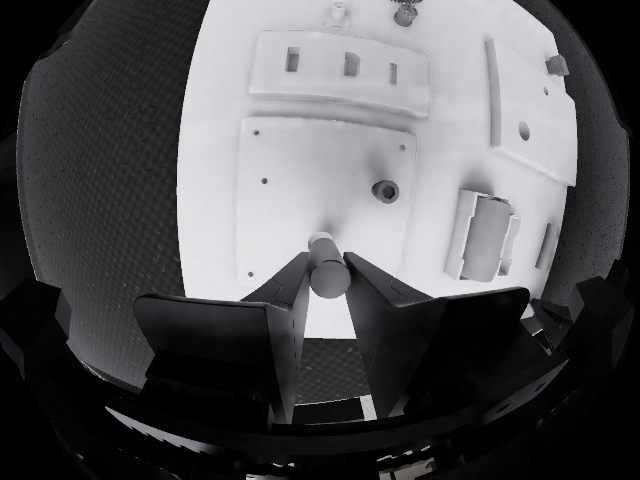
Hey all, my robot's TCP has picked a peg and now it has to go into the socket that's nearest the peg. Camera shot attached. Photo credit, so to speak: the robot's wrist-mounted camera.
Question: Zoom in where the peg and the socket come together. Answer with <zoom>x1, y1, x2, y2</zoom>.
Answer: <zoom>280, 220, 380, 320</zoom>
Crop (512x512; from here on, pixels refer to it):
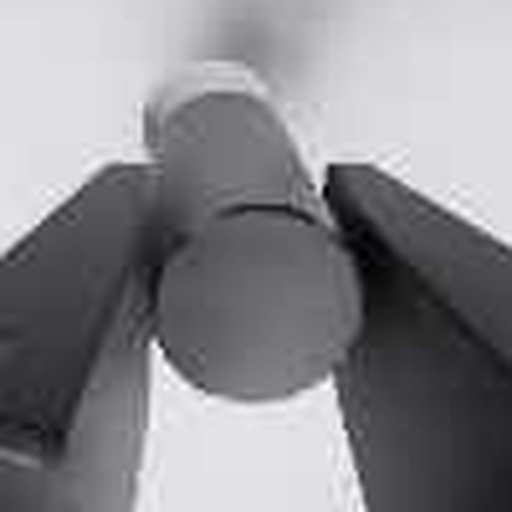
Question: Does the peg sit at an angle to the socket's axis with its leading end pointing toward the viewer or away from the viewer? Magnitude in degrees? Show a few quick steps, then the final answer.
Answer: If it were straight, the peg would be seen about 19° from end-on
It's seen about 14° from end-on
Its rear end leans 19 - 14 = 5° toward the viewer, so its leading end points away from the viewer
So: away, 5°
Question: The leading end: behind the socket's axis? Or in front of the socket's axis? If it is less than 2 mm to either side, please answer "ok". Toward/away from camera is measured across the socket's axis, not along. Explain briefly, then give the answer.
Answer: Leading end at [222, 158], socket at [212, 128]
Gap along the axis ≈ 10.4 mm
Pushed straight in, it lands at [216, 131]
Its miss has a component of 4.0 px away from the viewer
Scale that way ≈ 7.79 px/mm
Offset = 4.0 / 7.79 = 0.5 mm
So: ok
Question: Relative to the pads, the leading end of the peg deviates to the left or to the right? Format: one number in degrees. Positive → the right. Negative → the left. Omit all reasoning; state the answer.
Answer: +1
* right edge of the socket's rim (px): [282, 113]
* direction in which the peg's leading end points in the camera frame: [-0.04, -0.18, 0.98]
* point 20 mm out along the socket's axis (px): [224, 183]
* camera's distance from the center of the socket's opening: 14.5 cm
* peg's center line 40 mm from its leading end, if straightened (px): [255, 311]
